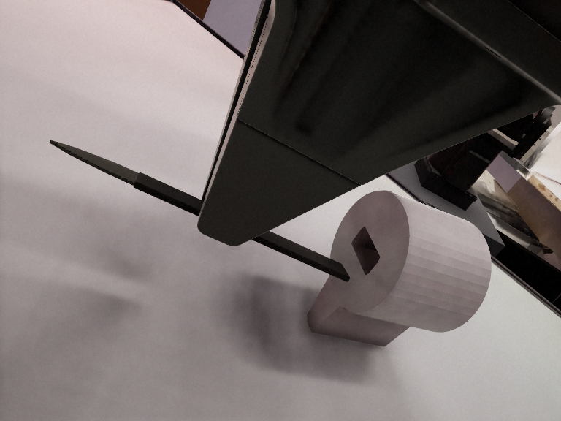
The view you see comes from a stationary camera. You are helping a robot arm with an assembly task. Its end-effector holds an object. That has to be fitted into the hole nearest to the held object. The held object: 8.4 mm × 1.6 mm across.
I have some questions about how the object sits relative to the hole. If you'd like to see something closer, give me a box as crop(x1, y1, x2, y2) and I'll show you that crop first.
crop(220, 180, 400, 360)
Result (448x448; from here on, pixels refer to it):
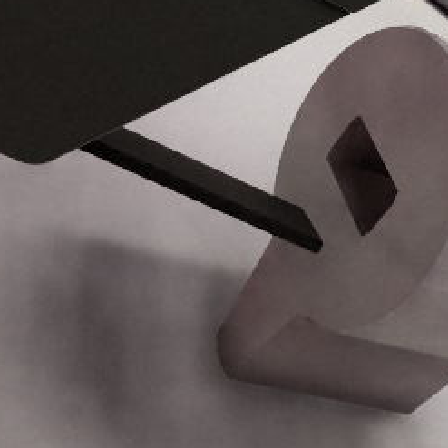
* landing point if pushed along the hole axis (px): (346, 241)

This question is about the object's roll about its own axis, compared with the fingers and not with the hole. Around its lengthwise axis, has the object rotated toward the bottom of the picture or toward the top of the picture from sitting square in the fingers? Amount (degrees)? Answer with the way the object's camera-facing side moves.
up, 13 deg
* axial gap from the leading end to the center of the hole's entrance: 4.9 mm

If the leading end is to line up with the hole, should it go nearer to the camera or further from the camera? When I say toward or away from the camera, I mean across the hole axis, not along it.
further

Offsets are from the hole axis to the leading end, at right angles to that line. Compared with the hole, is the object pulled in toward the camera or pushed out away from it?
Pulled in
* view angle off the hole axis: 54 deg
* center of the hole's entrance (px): (360, 174)
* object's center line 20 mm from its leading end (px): (155, 161)
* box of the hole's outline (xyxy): [325, 111, 400, 240]

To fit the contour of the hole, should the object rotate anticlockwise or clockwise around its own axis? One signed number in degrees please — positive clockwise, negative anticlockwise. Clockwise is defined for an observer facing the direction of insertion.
+15

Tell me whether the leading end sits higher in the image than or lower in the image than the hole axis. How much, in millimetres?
lower, 7.6 mm

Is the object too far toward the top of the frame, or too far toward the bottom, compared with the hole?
Too far toward the bottom

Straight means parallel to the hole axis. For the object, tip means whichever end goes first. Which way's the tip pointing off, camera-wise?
Toward the camera.
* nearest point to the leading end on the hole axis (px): (325, 163)

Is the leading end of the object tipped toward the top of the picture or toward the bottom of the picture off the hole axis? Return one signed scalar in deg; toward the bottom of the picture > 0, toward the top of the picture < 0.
+8

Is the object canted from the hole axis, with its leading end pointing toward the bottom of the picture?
yes
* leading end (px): (311, 231)
